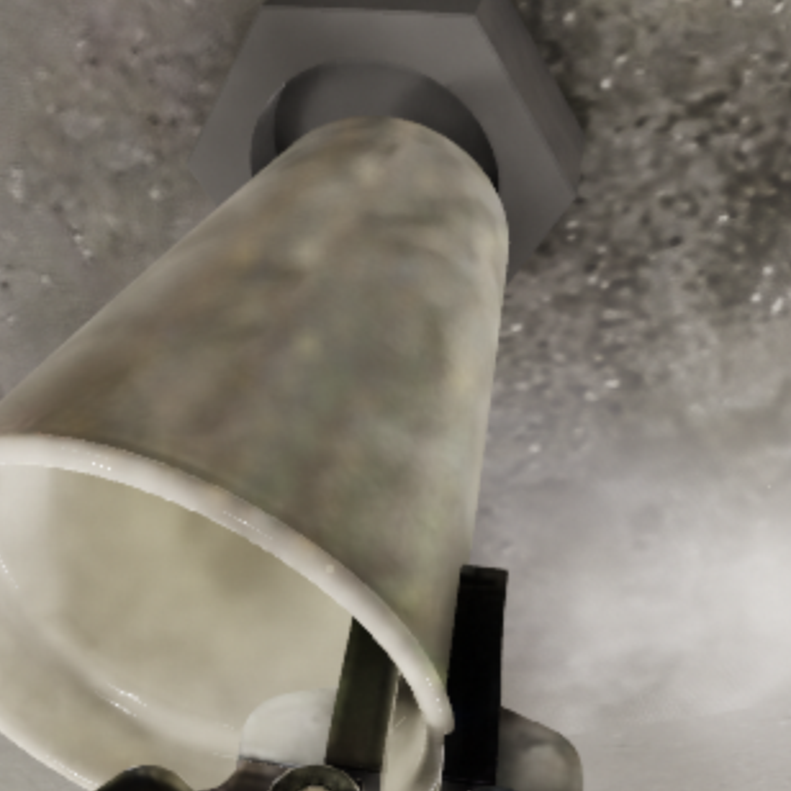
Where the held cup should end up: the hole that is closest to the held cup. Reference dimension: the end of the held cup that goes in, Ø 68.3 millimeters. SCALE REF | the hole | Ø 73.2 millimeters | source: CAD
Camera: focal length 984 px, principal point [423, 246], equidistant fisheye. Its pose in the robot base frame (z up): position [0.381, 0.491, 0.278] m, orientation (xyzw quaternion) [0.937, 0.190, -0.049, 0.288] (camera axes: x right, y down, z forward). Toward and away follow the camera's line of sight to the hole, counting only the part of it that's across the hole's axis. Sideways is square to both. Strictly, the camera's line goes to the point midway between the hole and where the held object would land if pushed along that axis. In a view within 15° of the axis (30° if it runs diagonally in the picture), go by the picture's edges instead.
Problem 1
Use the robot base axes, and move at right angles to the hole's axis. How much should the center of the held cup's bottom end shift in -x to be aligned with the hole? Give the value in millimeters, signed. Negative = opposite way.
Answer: 9.8
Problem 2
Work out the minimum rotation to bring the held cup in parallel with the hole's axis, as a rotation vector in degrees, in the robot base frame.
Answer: [4, 2, 0]
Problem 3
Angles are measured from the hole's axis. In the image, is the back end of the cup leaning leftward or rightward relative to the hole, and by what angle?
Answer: Leftward, 2°
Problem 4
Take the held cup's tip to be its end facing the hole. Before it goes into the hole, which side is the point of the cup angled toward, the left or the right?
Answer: It's angled toward the right.
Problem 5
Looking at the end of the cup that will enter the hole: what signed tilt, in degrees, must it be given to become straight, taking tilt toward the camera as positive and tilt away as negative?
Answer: 3°
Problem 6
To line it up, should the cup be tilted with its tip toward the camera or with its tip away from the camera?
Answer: Tilt it 3° with its tip toward the camera.
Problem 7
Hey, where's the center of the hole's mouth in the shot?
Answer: [371, 179]
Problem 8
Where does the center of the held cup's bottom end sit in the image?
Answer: [384, 230]
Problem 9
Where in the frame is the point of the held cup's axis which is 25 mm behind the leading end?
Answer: [359, 277]
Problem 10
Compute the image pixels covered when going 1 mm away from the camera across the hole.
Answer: 3.0
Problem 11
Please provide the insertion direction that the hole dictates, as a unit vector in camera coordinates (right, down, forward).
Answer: [0.20, -0.52, 0.83]
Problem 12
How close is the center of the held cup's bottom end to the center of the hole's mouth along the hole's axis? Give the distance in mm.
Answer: 26.8 mm
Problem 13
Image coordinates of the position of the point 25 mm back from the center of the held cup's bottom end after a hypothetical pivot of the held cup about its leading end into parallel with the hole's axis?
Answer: [360, 284]
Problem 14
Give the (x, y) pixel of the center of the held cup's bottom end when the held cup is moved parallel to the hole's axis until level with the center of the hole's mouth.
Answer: [407, 182]
